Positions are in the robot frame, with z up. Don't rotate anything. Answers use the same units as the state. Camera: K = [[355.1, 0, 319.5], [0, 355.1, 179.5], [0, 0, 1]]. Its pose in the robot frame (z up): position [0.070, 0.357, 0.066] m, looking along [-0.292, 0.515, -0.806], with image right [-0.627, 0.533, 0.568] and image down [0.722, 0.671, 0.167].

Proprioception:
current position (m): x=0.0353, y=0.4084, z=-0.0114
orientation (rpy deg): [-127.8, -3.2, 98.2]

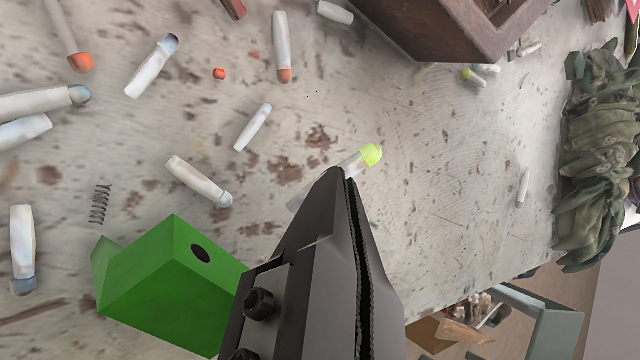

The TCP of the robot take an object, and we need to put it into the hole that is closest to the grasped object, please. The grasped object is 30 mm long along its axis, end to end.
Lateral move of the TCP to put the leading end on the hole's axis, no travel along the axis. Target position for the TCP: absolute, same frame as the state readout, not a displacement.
x=0.0353, y=0.4033, z=-0.0114
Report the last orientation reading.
[-127.8, -3.2, 98.2]
